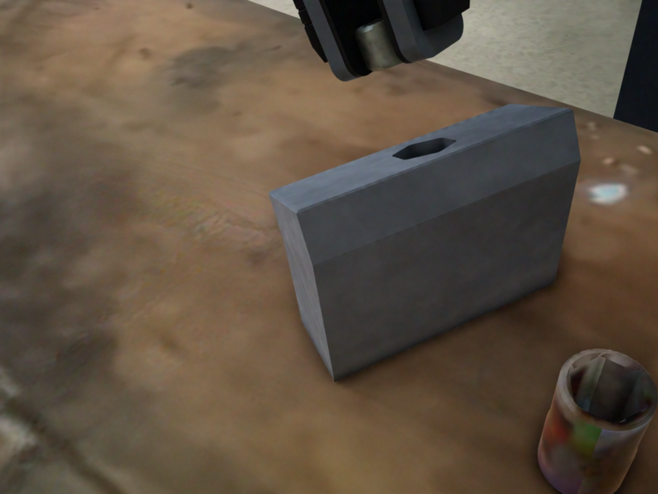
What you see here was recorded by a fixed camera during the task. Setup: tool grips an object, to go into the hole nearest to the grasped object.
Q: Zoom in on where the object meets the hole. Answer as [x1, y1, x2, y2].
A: [330, 40, 500, 210]
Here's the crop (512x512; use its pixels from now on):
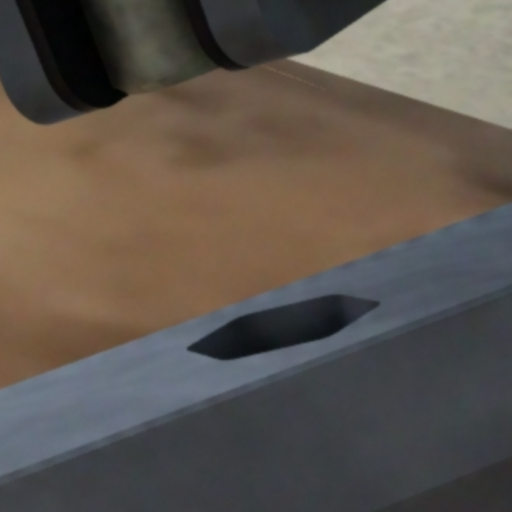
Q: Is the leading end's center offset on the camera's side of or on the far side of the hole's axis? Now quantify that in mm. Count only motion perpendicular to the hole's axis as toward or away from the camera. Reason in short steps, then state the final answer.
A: Leading end at (207, 60), hole at (282, 326)
Gap along the axis ≈ 24.3 mm
Pushed straight in, it lands at (272, 332)
Its miss has a component of 3.5 px towards the camera
Scale that way ≈ 2.61 px/mm
Offset = 3.5 / 2.61 = 1.3 mm
Answer: 1.3 mm to the camera's side
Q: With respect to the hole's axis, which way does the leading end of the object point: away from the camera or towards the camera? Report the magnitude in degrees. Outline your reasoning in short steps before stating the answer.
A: If it were straight, the object would be seen about 84° from end-on
It's seen about 83° from end-on
Its tail end leans 84 - 83 = 1° towards the camera, so its leading end points away from the camera
Answer: 1° away
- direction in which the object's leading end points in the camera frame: [0.38, 0.86, 0.34]
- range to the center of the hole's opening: 18.5 cm
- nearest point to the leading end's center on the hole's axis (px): (217, 55)
